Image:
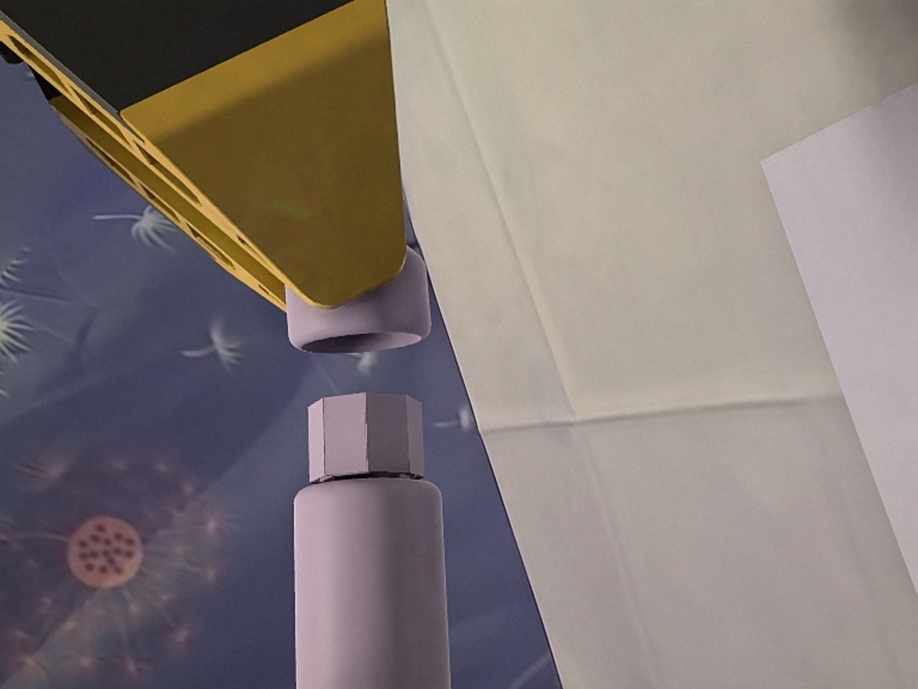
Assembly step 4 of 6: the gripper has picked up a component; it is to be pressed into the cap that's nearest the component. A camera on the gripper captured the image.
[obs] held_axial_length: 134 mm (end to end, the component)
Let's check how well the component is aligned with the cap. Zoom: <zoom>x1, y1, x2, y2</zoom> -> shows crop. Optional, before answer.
<zoom>0, 119, 570, 689</zoom>
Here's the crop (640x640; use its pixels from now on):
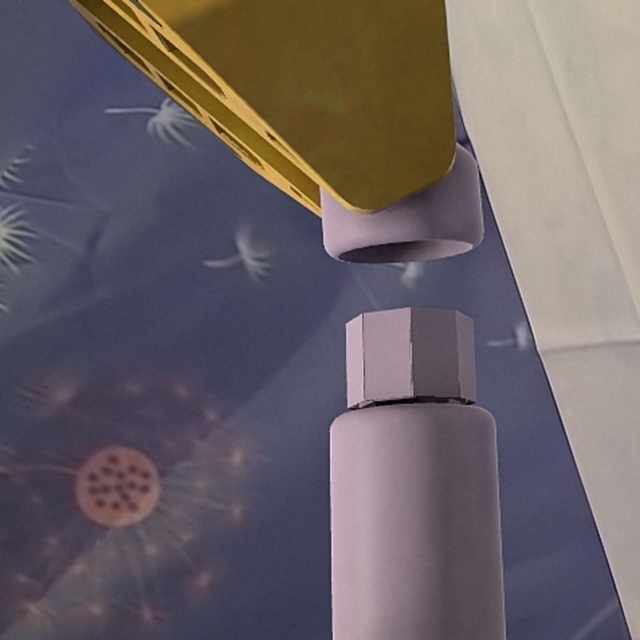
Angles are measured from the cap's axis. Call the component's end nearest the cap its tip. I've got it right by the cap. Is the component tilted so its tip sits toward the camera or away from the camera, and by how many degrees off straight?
Tip away from the camera, 7°
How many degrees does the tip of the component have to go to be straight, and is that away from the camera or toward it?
7°, toward the camera
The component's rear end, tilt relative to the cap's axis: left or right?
Left
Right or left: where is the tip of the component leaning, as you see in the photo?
right
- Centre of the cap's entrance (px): (405, 251)
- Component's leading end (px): (409, 321)
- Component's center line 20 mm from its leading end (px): (414, 472)
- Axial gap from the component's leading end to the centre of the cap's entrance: 9 mm
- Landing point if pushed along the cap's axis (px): (403, 251)
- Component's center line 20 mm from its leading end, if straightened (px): (422, 472)
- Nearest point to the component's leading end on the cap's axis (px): (411, 321)
